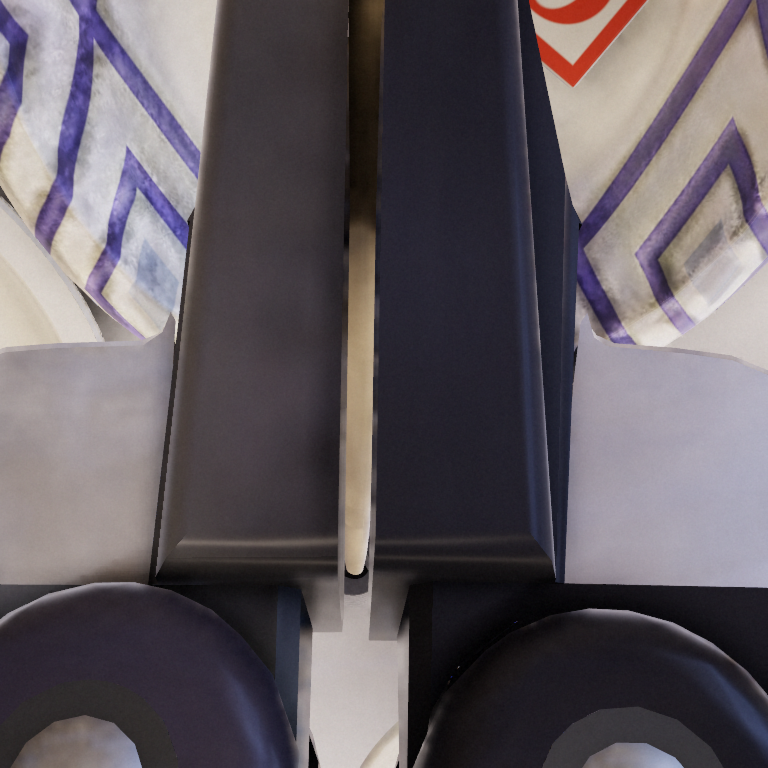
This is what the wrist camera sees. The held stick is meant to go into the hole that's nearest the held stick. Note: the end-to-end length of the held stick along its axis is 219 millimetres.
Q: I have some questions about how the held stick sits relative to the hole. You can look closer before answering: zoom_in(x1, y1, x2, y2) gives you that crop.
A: zoom_in(310, 520, 410, 620)
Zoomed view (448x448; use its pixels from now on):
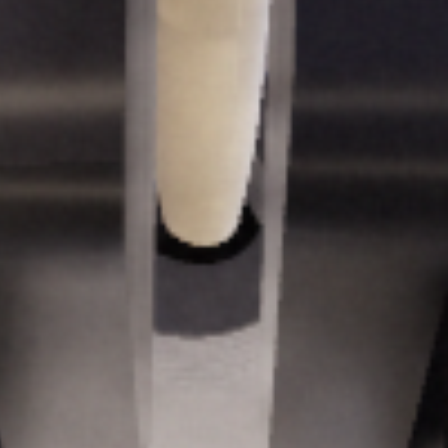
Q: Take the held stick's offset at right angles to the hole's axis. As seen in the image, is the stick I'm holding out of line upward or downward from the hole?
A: downward
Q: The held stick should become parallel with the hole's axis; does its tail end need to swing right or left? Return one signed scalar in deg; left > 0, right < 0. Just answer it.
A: 0
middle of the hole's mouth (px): (195, 194)
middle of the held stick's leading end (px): (200, 215)
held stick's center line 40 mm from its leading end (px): (206, 53)
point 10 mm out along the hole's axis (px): (196, 157)
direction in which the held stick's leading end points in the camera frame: [-0.04, 0.37, 0.93]
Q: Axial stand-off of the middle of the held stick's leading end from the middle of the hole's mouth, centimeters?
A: Hard to tell when looking along the axis: about 0.00 to 2.10 cm. A side view would settle it.
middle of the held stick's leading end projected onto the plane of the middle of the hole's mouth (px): (199, 238)
